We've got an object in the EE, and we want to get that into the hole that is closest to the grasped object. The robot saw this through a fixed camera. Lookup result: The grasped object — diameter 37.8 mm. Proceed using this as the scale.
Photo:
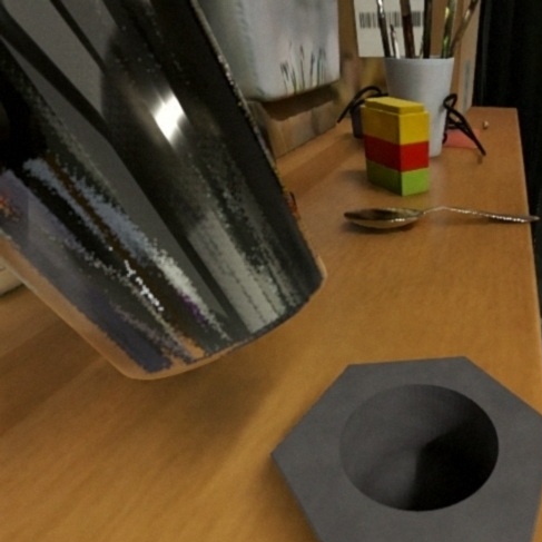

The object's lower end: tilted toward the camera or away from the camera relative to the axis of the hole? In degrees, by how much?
toward, 12 deg
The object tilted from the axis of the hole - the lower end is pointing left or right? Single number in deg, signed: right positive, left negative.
14
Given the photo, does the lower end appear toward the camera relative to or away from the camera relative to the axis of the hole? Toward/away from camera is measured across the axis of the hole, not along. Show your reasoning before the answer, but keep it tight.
Lower end at (233,318), hole at (419,438)
Gap along the axis ≈ 30.0 mm
Pushed straight in, it lands at (285,425)
Its miss has a component of 44.6 px away from the camera
Scale that way ≈ 3.07 px/mm
Offset = 44.6 / 3.07 = 14.5 mm
Answer: away
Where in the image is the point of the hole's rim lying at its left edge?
(339,459)
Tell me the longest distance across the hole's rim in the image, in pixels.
160 px
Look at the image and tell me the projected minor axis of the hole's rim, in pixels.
126 px
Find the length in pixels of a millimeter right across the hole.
4.0
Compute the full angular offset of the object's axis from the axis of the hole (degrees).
19 deg
